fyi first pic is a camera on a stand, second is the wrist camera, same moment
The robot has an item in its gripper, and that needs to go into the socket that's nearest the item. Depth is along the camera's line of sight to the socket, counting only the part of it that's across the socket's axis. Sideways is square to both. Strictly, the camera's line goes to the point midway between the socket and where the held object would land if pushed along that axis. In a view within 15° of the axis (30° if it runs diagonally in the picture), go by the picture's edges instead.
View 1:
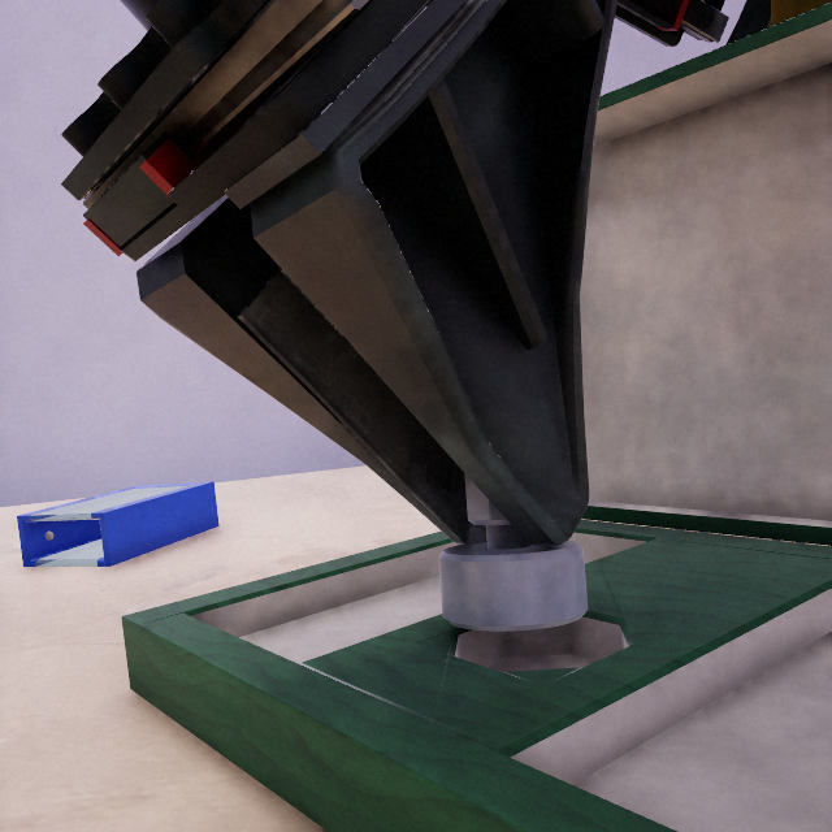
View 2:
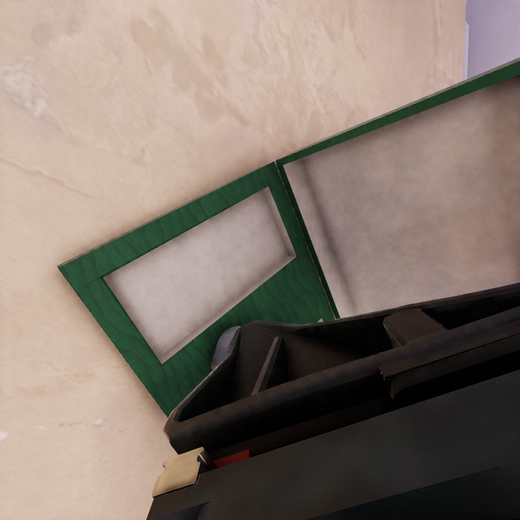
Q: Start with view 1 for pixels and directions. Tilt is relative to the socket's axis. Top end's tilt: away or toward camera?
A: away
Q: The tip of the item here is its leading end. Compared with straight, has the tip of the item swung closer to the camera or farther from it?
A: closer
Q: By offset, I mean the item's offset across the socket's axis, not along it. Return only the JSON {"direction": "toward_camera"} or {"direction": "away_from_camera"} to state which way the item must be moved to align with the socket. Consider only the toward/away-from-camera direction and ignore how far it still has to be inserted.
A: {"direction": "toward_camera"}
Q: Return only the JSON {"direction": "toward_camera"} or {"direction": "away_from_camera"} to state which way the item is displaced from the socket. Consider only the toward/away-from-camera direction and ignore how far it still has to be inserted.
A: {"direction": "away_from_camera"}
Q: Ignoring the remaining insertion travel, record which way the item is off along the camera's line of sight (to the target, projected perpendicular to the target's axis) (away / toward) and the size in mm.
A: Away, 4.6 mm
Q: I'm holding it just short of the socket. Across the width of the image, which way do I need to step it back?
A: To the right.
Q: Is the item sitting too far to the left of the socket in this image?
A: Yes
